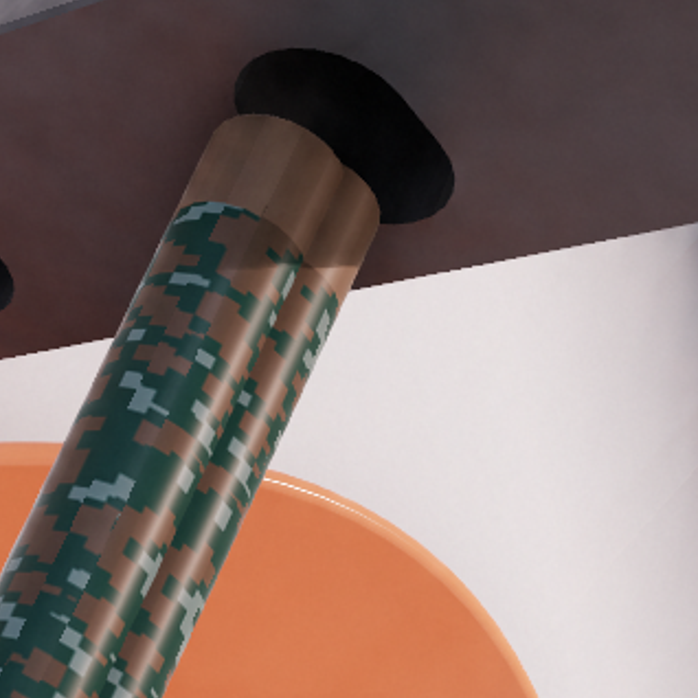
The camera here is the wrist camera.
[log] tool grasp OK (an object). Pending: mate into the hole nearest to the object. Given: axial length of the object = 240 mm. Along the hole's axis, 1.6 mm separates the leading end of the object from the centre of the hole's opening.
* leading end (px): [299, 174]
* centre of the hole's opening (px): [343, 139]
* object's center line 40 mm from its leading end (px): [64, 671]
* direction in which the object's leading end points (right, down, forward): [0.36, -0.78, 0.51]
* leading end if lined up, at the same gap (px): [336, 156]
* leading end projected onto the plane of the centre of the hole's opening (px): [307, 157]
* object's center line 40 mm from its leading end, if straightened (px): [67, 669]

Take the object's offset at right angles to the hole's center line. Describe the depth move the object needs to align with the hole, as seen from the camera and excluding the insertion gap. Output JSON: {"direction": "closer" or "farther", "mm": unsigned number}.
{"direction": "closer", "mm": 3.5}

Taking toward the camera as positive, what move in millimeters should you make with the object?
3.5 mm

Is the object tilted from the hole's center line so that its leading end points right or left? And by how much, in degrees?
right, 0.1 degrees

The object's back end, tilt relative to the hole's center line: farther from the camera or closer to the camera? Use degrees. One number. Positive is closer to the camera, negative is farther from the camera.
-0.7
